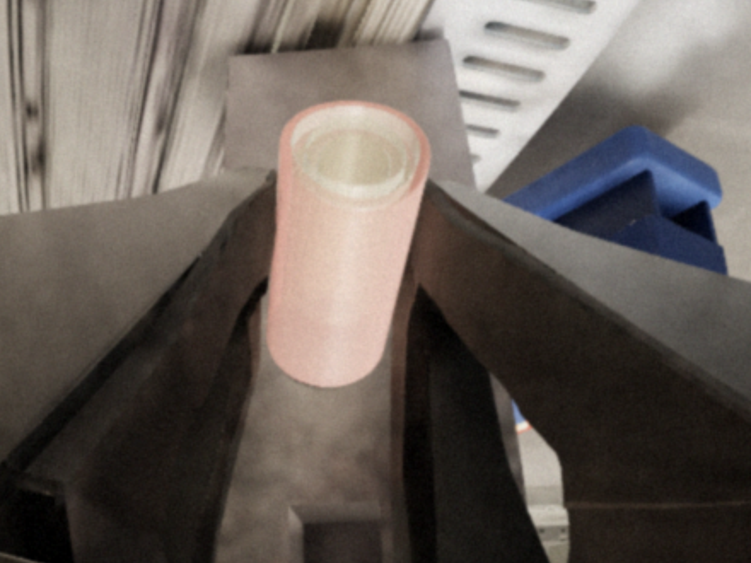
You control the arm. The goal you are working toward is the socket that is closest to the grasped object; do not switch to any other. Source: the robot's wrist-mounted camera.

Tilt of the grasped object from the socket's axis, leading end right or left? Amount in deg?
Left, 10°
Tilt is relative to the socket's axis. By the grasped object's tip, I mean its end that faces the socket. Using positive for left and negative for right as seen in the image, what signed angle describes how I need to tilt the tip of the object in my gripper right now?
-10°
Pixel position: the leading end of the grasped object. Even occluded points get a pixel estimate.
x=325, y=337
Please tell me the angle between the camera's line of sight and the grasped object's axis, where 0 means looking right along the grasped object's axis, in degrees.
32°
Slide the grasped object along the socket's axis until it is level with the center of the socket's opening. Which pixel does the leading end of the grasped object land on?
x=332, y=373
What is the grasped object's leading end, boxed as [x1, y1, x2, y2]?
[266, 290, 384, 387]
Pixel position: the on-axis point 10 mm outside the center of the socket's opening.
x=321, y=308
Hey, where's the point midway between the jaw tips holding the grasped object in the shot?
x=341, y=225
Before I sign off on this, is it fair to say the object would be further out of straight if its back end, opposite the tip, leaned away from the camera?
Yes
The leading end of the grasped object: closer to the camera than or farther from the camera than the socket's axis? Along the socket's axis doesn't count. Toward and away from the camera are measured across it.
Closer
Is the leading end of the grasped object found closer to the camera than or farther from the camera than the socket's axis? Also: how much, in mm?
Closer, 7 mm
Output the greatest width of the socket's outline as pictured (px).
117 px
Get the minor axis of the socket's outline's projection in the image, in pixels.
104 px
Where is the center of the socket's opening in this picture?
x=325, y=333
